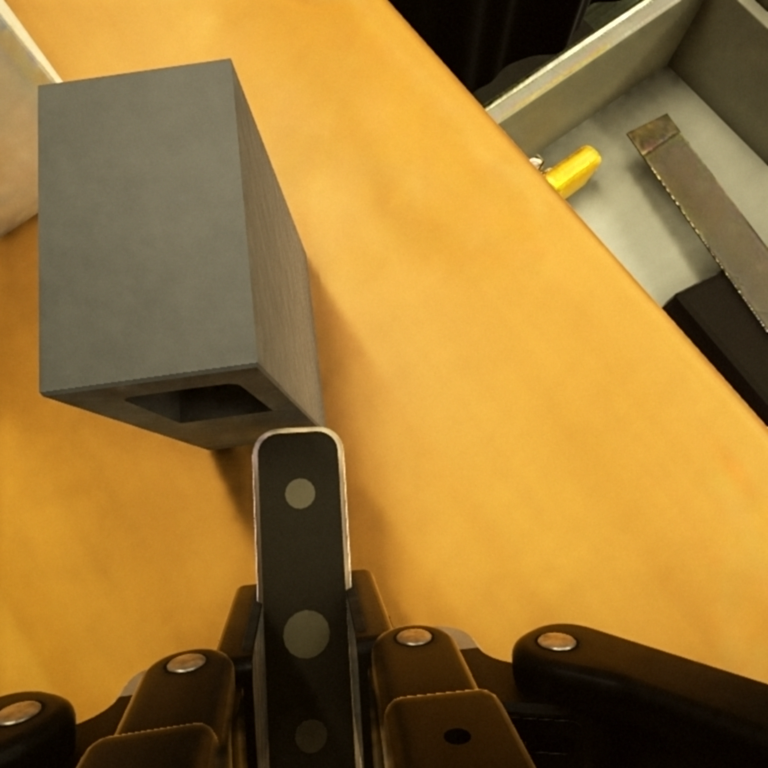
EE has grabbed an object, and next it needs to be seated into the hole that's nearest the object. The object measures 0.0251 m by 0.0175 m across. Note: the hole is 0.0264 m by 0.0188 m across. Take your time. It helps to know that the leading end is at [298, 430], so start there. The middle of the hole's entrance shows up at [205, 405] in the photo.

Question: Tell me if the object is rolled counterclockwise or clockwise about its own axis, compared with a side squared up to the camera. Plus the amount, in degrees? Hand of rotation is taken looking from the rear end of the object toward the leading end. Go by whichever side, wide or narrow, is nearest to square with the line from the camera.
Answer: Counterclockwise, 1 deg

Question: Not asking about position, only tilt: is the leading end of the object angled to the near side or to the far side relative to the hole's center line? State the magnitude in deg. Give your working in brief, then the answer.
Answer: Leading end at [298, 430]
50 mm back along its center line: [310, 680]
If it were straight, that would be at [324, 685]
The difference has a component of 6.2 px to the far side
At about 1.28 px/mm, that's 6.2 / 1.28 = 4.8 mm
Its rear end leans asin(4.8 / 50) = 6° that way, so its leading end points to the near side
Final answer: Near side, 6 deg

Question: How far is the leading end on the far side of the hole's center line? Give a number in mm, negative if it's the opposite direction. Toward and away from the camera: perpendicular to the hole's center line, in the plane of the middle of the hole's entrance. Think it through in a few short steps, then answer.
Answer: Leading end at [298, 430], hole at [205, 405]
Gap along the axis ≈ 3.5 mm
Pushed straight in, it lands at [296, 414]
Its miss has a component of 17.5 px to the far side
Scale that way ≈ 1.01 px/mm
Offset = 17.5 / 1.01 = 17.3 mm
Final answer: +17.3

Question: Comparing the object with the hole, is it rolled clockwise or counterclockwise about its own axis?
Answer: Clockwise

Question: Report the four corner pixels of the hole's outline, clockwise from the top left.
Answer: [118, 398], [236, 382], [273, 410], [180, 423]

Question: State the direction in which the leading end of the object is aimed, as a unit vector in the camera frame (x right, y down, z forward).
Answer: [-0.07, -0.99, 0.14]
